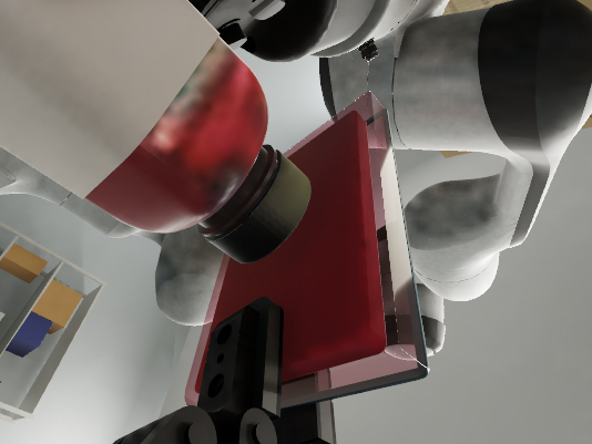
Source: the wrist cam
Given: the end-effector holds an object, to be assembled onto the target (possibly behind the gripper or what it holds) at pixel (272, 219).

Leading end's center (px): (286, 230)
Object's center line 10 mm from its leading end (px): (303, 243)
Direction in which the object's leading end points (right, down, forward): [-0.70, -0.57, -0.43]
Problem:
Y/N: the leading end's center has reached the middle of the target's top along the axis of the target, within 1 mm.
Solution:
No
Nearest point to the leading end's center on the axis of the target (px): (284, 229)
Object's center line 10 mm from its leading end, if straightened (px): (303, 243)
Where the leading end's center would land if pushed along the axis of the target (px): (274, 220)
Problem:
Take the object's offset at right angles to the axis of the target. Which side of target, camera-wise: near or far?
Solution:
Near.
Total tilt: 0°
